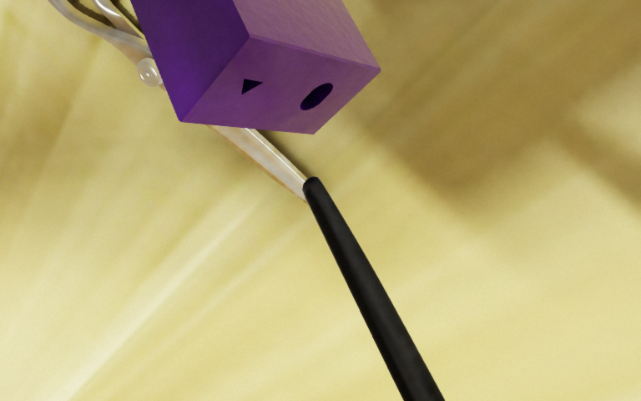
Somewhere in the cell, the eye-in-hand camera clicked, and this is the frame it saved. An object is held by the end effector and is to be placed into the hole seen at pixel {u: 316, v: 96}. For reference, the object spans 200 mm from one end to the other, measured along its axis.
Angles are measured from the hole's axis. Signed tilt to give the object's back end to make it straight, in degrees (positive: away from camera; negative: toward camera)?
+3°
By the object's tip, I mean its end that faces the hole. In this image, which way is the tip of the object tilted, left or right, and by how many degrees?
Left, 2 degrees
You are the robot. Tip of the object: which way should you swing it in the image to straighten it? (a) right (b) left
a
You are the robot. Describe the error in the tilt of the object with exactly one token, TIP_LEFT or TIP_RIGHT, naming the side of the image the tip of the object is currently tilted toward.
TIP_LEFT
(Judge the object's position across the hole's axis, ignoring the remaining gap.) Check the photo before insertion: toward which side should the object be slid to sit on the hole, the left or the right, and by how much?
The right, 7.9 mm
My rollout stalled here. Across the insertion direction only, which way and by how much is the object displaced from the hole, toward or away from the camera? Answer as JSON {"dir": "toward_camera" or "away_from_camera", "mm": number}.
{"dir": "away_from_camera", "mm": 5.8}
